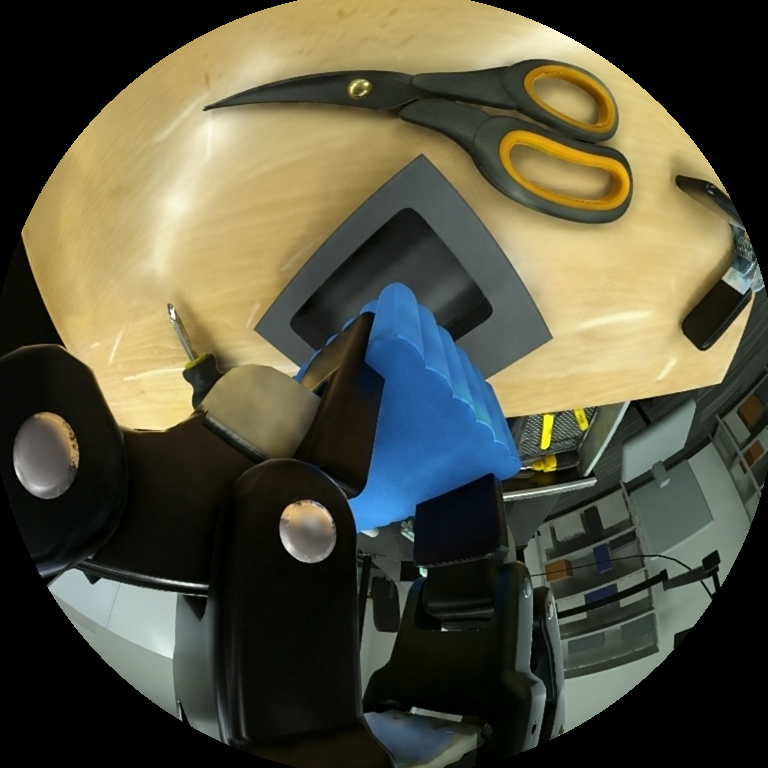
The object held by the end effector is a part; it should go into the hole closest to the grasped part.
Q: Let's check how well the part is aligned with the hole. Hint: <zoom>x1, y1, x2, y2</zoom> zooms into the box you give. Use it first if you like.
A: <zoom>230, 110, 640, 520</zoom>
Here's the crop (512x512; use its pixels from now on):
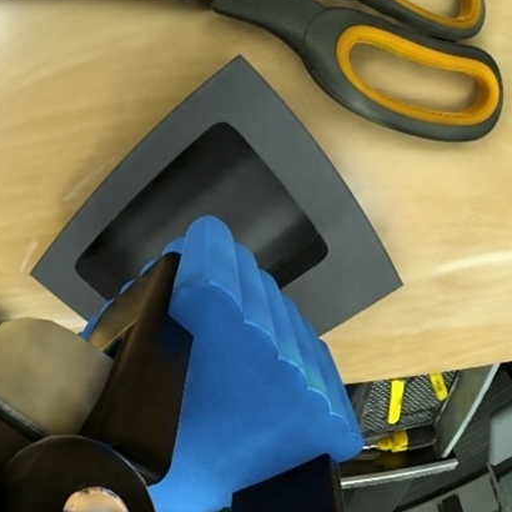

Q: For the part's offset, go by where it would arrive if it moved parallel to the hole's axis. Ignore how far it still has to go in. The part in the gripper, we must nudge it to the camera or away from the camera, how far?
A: To the camera, 13.7 mm.

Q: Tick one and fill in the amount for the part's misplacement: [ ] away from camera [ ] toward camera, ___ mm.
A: Away from camera, 13.7 mm

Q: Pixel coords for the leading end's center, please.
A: [177, 363]

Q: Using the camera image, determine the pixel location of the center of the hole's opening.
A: [194, 258]

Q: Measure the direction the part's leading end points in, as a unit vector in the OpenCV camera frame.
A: [0.06, -0.61, 0.79]

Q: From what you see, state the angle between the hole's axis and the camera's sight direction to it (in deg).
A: 26

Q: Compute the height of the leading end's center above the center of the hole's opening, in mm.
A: 30.3

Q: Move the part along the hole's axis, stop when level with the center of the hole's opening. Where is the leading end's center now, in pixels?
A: [189, 297]
